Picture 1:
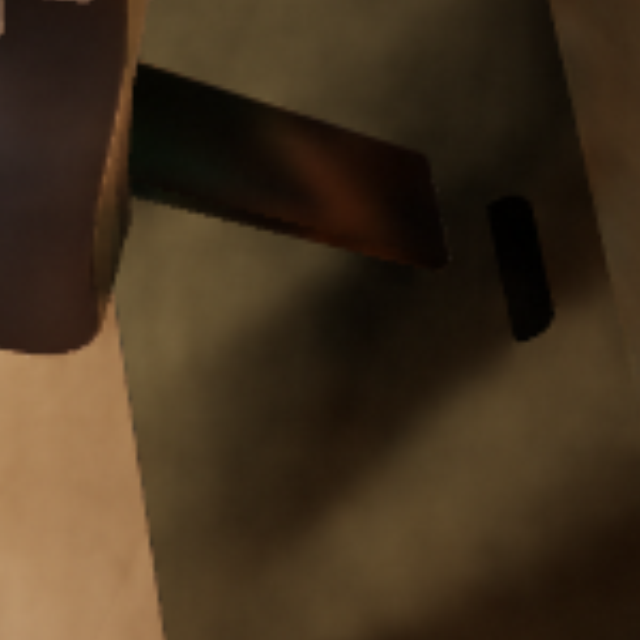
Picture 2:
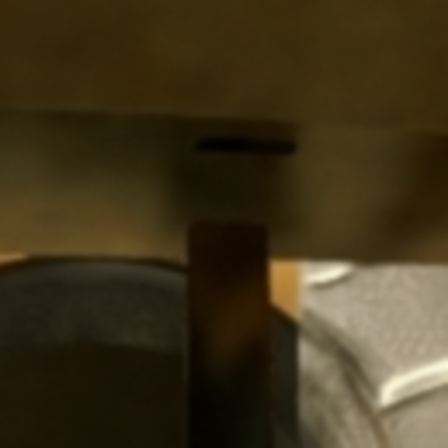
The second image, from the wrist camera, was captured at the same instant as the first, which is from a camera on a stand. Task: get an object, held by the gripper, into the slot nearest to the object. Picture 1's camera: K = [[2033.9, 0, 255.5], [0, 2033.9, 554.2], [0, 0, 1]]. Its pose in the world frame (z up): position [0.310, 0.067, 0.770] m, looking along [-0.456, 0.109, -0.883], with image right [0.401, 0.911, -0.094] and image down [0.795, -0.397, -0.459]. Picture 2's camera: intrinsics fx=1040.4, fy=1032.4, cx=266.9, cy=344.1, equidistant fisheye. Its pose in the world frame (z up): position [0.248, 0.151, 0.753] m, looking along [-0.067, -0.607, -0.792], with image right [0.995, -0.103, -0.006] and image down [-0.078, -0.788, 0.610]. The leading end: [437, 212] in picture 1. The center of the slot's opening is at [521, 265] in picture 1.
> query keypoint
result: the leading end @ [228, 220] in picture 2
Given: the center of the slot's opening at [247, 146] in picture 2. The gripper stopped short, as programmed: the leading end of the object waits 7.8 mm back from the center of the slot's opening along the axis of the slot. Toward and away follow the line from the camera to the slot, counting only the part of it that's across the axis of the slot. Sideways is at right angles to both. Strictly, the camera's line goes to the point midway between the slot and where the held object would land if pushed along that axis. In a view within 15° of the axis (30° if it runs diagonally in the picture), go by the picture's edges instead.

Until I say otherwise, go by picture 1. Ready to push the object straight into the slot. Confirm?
No. Tilt the object's tail end 4° up in the image and 5° closer to the camera, pivoting on its leading end. Shift the object 1.2 mm down in the image and 1.9 mm closer to the camera. Then slide it straight in.

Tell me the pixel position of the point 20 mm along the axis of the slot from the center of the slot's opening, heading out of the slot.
[332, 192]

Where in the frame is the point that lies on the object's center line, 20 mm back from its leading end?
[202, 145]

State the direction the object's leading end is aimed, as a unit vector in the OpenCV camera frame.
[0.72, 0.07, 0.69]

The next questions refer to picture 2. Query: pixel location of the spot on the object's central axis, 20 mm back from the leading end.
[234, 425]

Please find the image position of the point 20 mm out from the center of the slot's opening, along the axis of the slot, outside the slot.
[258, 339]

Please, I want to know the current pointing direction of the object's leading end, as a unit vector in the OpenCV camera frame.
[-0.03, -0.99, 0.13]

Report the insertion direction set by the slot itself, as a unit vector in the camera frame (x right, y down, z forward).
[-0.06, -0.97, 0.23]

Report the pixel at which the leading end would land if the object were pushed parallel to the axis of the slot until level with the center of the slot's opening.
[224, 148]

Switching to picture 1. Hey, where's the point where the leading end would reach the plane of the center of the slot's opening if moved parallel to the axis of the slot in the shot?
[505, 239]
